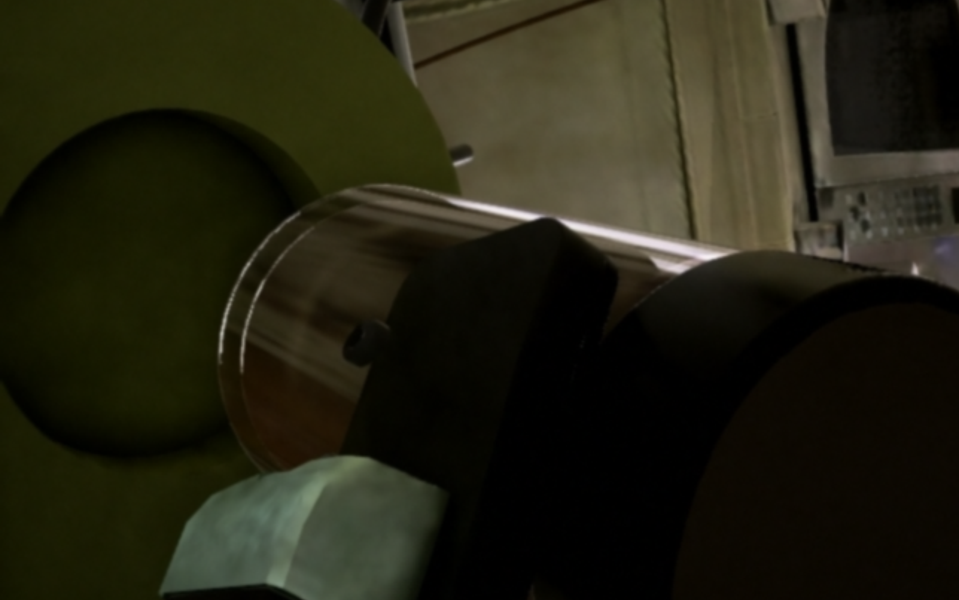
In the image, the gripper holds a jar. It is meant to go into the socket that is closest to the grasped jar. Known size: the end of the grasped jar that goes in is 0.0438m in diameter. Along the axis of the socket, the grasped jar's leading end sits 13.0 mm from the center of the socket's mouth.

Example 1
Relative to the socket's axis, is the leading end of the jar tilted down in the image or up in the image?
up

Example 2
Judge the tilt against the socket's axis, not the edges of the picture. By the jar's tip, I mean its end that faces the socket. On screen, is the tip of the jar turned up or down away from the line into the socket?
up

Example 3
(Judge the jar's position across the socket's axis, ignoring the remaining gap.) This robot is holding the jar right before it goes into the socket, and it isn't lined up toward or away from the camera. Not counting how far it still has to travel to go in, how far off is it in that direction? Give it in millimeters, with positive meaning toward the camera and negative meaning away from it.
-22.4 mm

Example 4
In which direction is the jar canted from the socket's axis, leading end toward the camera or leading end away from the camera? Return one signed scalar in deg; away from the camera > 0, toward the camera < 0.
+2

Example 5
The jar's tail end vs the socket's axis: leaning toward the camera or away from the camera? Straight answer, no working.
toward

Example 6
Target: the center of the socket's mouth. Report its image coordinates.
(178, 294)

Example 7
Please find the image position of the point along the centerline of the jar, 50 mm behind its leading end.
(580, 432)

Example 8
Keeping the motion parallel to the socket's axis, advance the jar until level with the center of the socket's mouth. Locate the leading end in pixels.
(326, 332)

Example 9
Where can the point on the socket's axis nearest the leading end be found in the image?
(216, 306)

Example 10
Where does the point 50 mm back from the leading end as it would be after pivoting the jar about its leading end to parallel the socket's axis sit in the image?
(597, 414)
